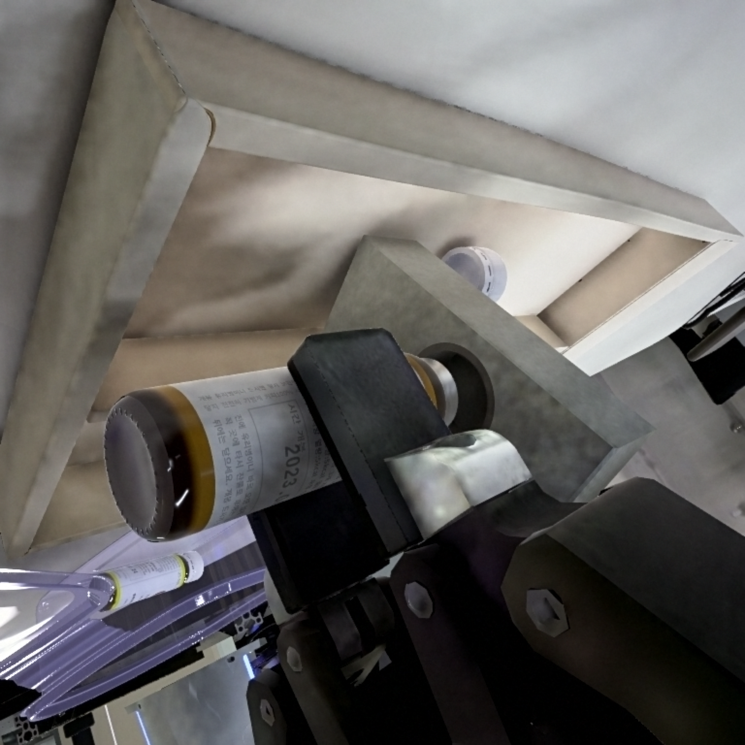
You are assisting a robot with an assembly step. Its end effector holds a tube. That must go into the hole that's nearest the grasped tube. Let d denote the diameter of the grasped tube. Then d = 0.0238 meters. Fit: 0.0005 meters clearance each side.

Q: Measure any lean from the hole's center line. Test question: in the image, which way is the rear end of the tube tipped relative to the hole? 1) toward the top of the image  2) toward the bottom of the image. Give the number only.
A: 2
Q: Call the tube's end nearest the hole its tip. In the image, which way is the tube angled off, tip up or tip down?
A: Tip up
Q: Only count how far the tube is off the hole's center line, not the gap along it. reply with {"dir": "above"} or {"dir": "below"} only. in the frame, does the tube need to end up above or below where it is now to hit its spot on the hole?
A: {"dir": "below"}
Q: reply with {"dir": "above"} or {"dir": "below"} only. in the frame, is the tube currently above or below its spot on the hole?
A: {"dir": "above"}
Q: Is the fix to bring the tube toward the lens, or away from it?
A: Away from the lens, 4.6 mm.
